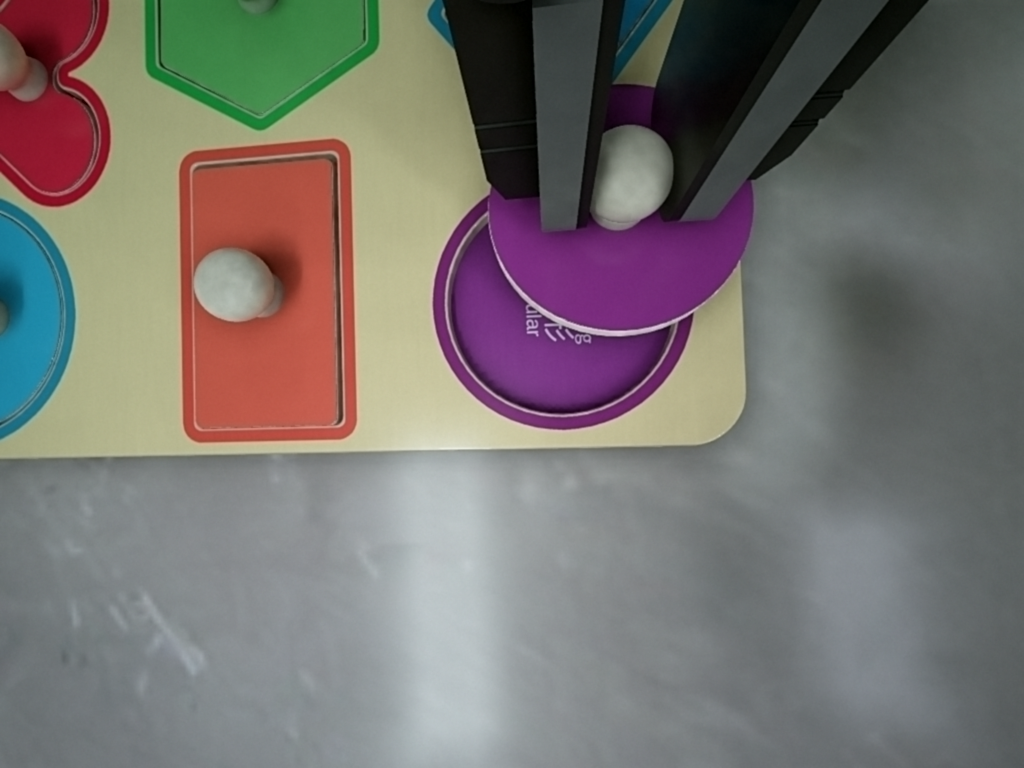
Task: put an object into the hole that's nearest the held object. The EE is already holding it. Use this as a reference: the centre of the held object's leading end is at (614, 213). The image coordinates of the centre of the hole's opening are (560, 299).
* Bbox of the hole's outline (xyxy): [449, 188, 678, 414]
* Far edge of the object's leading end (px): (642, 99)
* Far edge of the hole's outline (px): (588, 186)
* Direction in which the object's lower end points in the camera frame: [0.08, 0.11, 0.99]
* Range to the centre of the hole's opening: 8.4 cm
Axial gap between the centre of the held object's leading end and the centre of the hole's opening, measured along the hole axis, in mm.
Can't tell exactly when looking along the axis: probably 6 to 17 mm. A side view would settle it.
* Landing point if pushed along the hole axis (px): (608, 230)
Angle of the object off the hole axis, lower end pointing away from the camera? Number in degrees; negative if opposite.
-5
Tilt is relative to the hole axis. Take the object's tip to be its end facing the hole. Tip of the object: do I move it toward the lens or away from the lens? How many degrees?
Away from the lens, 5°
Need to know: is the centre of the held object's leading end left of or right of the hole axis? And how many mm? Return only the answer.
Right, 6 mm
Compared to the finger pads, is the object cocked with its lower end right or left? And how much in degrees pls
Right, 1°
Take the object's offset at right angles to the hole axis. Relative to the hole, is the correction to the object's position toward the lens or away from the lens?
Toward the lens
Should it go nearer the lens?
Yes
